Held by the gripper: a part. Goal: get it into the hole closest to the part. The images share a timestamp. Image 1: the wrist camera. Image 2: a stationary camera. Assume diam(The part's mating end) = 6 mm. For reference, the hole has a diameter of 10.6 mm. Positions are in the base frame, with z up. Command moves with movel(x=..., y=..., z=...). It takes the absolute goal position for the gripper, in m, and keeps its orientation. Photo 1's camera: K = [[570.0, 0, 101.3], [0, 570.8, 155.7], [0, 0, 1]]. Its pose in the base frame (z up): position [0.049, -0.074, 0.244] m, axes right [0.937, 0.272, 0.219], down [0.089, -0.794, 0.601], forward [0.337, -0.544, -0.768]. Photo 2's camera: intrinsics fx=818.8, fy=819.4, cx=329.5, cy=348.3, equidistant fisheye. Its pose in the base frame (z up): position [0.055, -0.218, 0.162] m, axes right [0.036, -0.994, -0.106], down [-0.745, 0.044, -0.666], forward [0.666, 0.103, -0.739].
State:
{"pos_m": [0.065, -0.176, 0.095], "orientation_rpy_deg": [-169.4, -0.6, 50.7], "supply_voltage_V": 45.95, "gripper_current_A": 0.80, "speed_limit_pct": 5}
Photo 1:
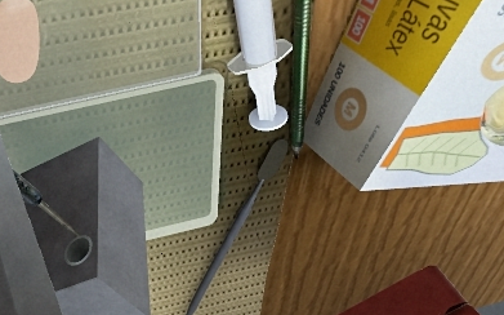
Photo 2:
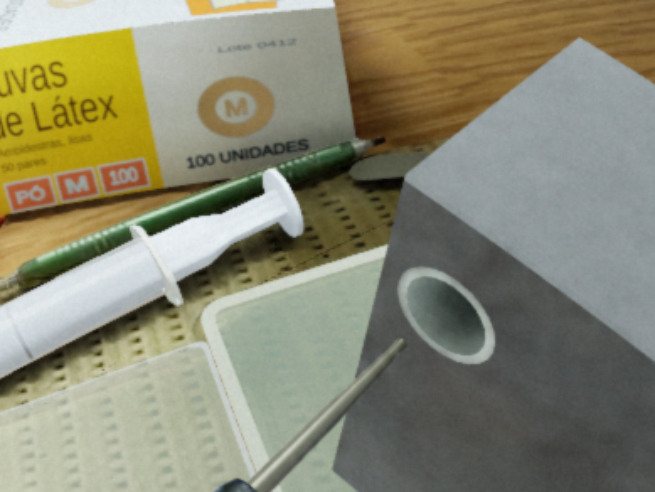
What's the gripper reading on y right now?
-0.176 m
